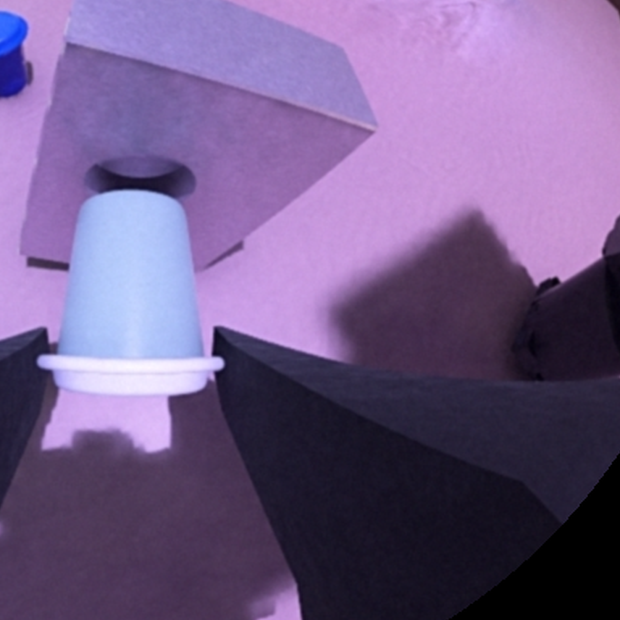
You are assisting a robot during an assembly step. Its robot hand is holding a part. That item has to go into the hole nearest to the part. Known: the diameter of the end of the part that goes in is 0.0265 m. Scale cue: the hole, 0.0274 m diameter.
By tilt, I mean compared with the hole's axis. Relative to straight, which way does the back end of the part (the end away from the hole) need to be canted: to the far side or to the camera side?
Camera side

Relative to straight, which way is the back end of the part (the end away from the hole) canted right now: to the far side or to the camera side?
Far side
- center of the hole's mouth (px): (139, 185)
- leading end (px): (132, 209)
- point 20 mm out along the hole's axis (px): (138, 263)
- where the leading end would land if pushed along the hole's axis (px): (132, 186)
